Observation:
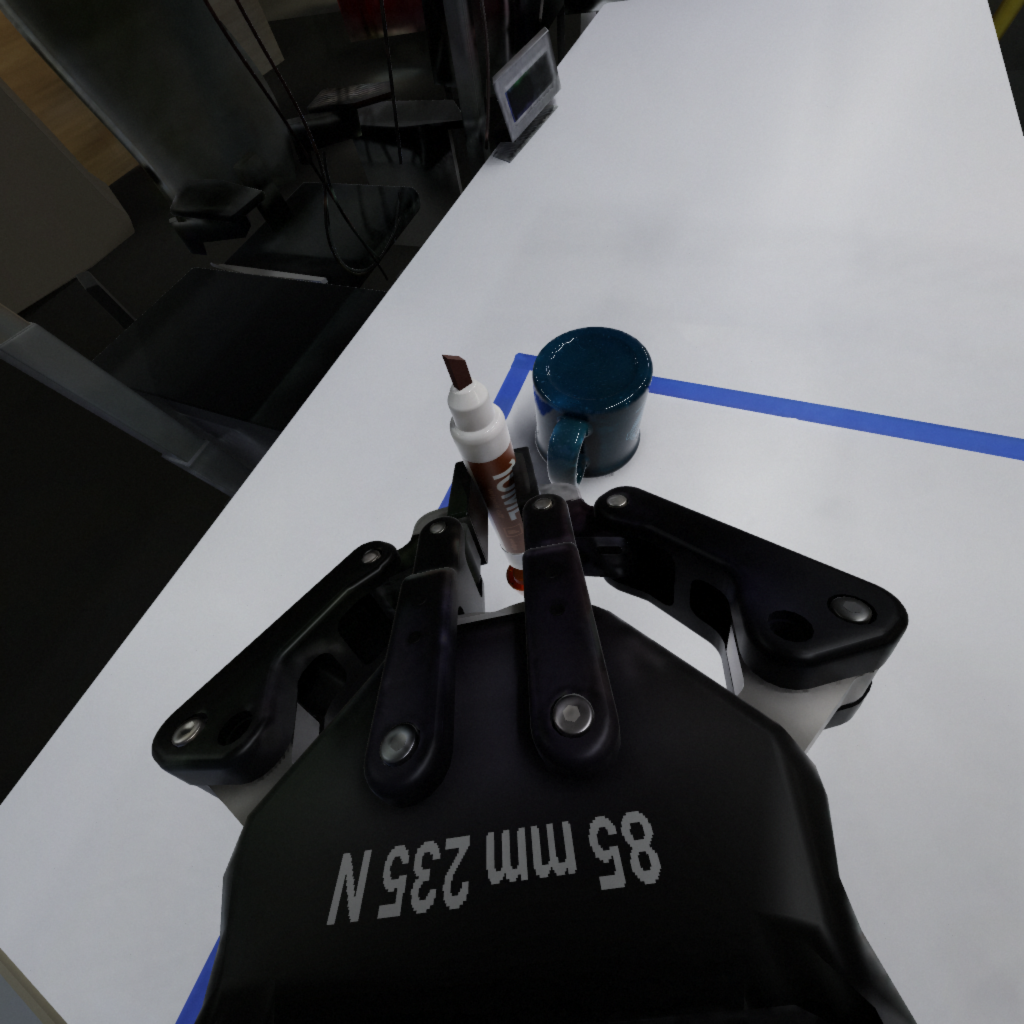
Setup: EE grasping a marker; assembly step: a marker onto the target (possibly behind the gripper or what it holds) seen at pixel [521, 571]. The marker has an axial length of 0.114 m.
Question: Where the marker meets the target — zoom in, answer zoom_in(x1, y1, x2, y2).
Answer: zoom_in(480, 490, 580, 590)
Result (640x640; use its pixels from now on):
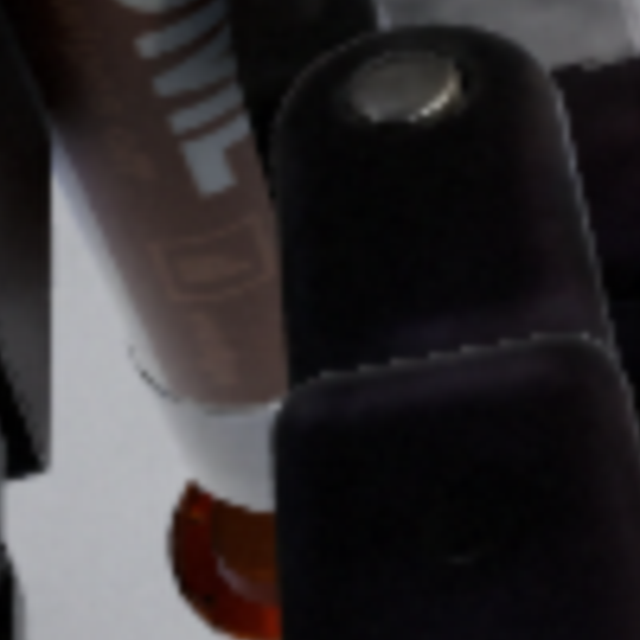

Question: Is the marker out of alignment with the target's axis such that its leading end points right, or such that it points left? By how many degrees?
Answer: 0°

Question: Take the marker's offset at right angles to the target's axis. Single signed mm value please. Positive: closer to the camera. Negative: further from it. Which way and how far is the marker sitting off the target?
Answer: -2.1

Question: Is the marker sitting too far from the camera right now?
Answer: Yes
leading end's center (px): (279,407)
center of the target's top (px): (266,519)
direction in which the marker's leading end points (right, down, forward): [0.19, 0.54, 0.82]
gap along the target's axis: 18.7 mm

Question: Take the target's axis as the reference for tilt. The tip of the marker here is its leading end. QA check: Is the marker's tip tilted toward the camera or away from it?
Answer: The tip is tilted 8° toward the camera.

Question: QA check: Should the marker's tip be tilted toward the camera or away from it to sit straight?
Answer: The tip should be tilted 8° away from the camera.
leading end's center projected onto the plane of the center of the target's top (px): (304,480)

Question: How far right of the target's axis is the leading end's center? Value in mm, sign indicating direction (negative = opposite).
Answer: 4.3

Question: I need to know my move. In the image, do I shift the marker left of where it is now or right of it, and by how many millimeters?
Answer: Left of it, 4.3 mm
